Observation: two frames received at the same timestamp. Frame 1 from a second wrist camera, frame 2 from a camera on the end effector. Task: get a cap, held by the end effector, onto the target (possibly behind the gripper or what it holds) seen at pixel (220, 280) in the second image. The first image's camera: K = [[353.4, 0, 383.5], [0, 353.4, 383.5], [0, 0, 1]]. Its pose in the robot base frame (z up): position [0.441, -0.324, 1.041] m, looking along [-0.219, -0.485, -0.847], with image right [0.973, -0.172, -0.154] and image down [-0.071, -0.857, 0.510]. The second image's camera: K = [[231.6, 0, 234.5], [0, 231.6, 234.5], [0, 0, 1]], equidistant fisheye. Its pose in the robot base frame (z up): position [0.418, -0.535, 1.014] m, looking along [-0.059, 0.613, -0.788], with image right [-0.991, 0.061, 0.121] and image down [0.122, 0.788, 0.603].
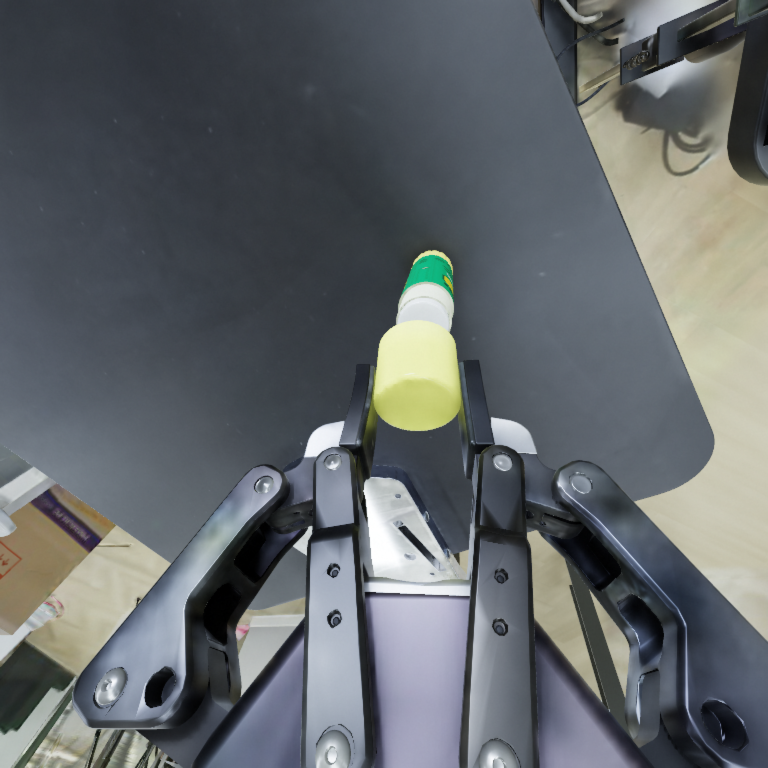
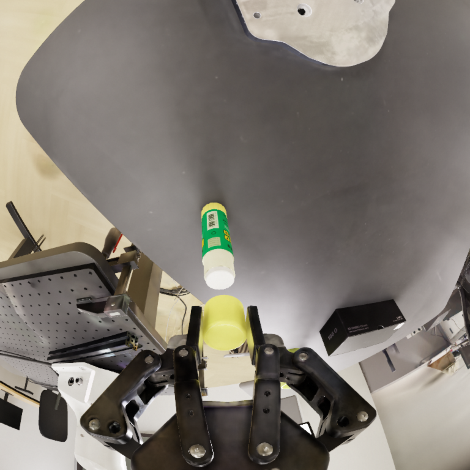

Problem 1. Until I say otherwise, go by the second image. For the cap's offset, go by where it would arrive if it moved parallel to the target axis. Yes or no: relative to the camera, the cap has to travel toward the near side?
Yes

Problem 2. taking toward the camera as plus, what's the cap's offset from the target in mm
-1.6 mm
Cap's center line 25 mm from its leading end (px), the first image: (416, 397)
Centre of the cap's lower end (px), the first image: (417, 351)
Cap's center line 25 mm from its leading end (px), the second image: (224, 333)

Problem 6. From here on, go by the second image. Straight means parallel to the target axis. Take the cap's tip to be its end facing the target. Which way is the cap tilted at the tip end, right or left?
Right
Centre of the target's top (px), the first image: (422, 327)
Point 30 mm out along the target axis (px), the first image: (418, 354)
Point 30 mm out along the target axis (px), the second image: (223, 309)
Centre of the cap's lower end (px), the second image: (223, 310)
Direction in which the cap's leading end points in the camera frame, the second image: [-0.06, -0.36, 0.93]
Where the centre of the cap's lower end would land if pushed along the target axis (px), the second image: (220, 282)

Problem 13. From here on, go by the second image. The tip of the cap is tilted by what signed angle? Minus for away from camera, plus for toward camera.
-16°

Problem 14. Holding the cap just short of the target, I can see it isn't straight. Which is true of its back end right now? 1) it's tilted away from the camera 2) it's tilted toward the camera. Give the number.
2
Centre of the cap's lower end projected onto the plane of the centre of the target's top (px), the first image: (421, 324)

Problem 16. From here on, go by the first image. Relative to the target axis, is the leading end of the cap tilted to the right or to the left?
Left
